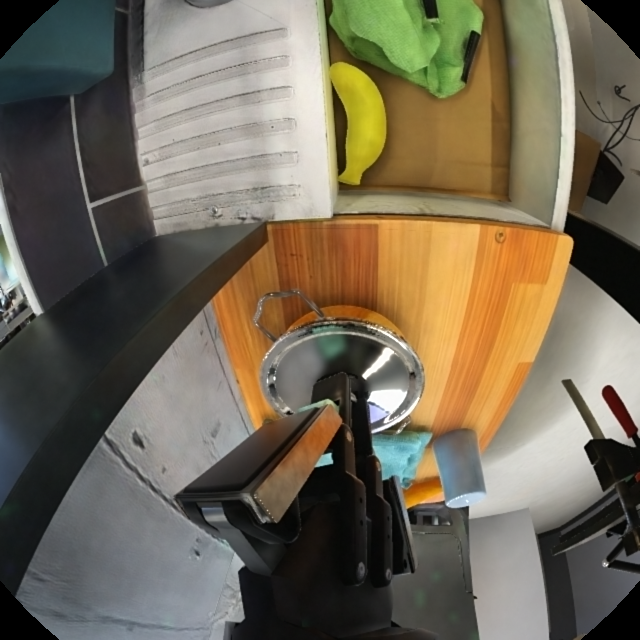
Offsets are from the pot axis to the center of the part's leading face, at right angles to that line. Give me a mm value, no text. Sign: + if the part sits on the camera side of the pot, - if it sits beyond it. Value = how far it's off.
2.6
